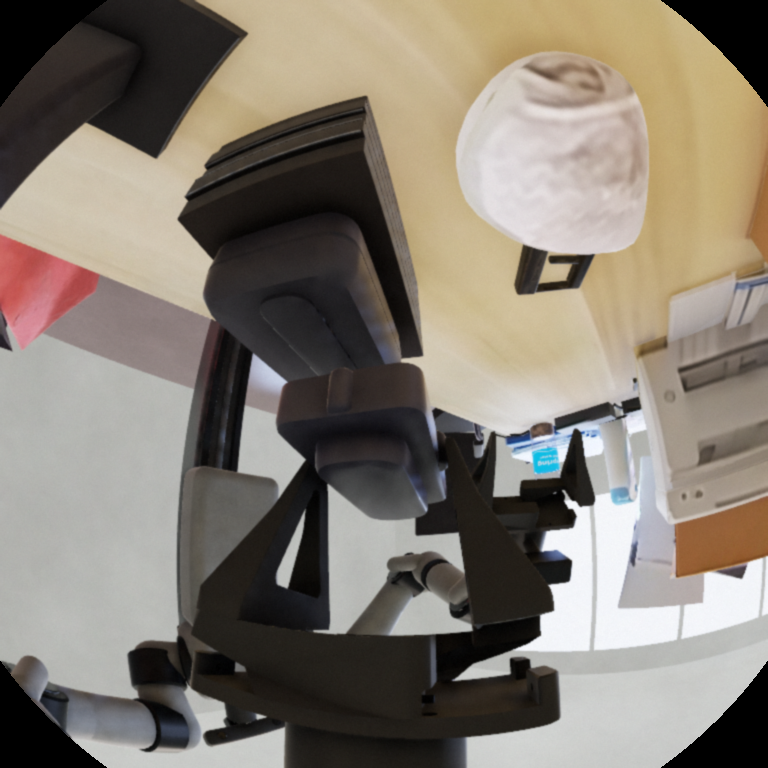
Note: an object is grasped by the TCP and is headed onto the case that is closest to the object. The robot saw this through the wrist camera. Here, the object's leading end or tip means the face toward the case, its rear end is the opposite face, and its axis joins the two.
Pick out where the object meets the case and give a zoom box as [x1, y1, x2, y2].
[220, 180, 580, 540]
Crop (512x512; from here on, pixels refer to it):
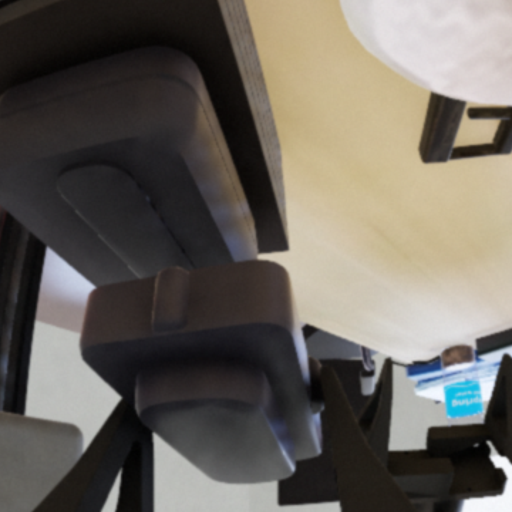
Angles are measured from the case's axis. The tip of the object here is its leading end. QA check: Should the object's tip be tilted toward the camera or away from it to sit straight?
The tip should be tilted 14° toward the camera.
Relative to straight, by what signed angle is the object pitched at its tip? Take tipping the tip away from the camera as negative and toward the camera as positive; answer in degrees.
-14°
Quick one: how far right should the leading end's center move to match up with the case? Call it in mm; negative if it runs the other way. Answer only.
-27
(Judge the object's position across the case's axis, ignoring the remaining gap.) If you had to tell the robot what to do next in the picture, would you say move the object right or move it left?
I'd say move it left.
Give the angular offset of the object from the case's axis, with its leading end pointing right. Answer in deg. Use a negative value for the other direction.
1
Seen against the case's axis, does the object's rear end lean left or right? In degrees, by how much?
Left, 1°
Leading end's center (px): (229, 374)
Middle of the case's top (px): (147, 255)
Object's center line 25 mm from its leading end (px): (230, 452)
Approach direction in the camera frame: [-0.01, -0.92, 0.39]
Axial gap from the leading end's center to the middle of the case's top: 41 mm
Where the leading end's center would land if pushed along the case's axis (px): (228, 254)
